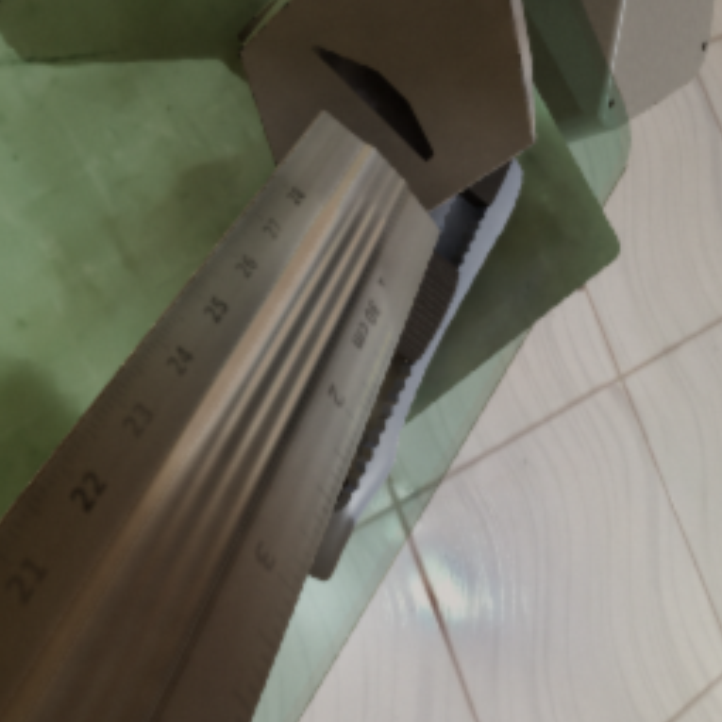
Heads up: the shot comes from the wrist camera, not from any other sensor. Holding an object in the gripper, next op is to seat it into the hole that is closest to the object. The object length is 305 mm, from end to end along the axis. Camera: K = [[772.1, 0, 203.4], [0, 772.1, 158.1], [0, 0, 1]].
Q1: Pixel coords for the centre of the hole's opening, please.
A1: (381, 96)

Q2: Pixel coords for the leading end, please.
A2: (385, 169)

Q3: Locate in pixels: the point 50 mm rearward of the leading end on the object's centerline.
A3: (288, 342)

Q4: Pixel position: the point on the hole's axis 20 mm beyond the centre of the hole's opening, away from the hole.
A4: (367, 139)

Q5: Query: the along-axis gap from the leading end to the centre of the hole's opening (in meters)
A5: 0.0276 m

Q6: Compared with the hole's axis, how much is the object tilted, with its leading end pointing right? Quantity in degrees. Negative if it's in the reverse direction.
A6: 7

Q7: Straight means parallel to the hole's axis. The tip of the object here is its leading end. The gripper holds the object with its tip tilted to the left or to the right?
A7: The tip is tilted to the right.

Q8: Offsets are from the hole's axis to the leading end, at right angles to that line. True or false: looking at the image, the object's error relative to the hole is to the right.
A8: True
